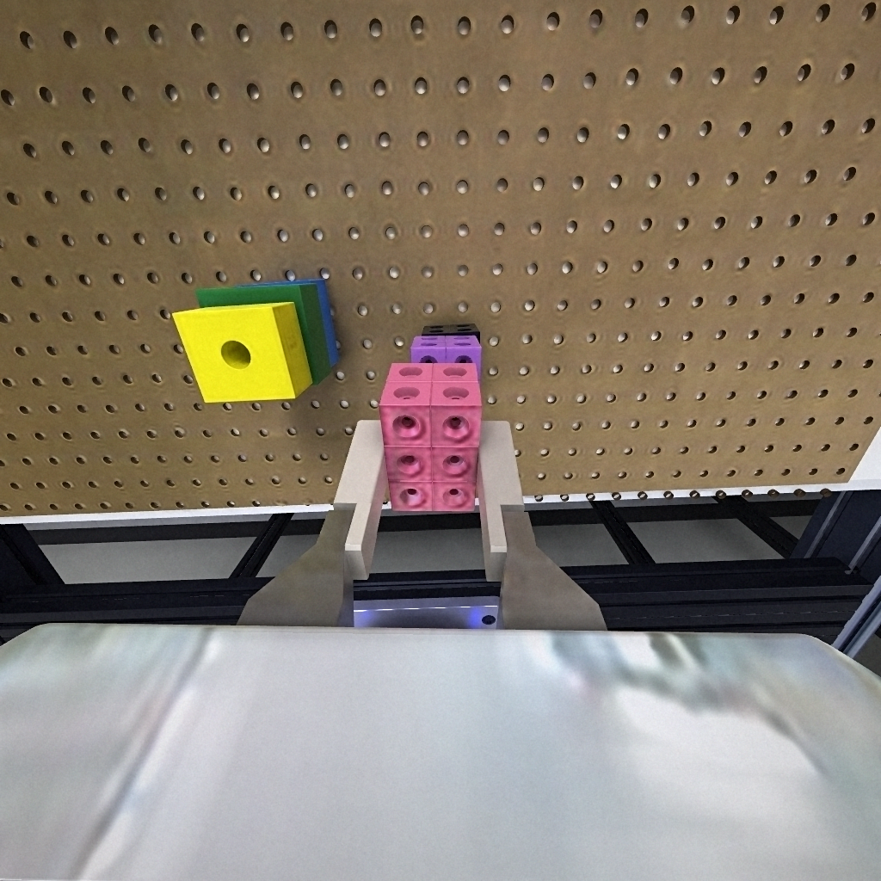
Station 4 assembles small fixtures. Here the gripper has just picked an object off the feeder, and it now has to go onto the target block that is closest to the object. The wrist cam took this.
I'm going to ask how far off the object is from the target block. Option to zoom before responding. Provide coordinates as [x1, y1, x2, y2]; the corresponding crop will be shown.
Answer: [320, 310, 550, 540]
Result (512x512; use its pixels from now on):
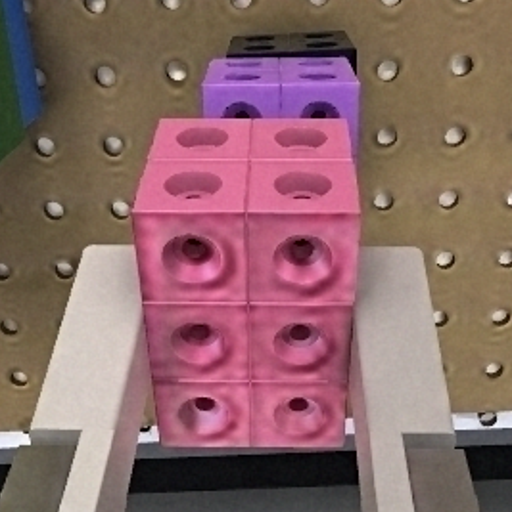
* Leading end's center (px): (255, 235)
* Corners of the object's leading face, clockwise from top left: (159, 117), (346, 117), (334, 333), (179, 332)
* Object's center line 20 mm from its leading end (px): (252, 284)
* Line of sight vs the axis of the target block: 19°
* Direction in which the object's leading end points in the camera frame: [0.02, -0.59, 0.81]
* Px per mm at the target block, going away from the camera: 3.5
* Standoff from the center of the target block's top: 30.5 mm
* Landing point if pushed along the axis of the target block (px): (257, 194)
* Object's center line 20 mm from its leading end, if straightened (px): (253, 270)
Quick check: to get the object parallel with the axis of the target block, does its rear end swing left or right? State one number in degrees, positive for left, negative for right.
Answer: -1
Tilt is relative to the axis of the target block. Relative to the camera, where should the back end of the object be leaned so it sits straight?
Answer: Toward the camera
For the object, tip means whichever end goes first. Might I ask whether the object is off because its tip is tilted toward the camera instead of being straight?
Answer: Yes
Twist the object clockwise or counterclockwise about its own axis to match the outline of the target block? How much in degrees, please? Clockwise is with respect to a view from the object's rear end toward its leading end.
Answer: 1° counterclockwise
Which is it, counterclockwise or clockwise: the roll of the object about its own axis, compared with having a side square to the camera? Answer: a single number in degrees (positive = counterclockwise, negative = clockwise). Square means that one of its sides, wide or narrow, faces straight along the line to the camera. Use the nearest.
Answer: +4
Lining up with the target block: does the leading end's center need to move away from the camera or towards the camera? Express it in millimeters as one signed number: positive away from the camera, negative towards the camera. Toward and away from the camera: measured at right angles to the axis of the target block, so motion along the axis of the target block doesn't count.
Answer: -0.3
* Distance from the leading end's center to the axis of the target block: 6.5 mm
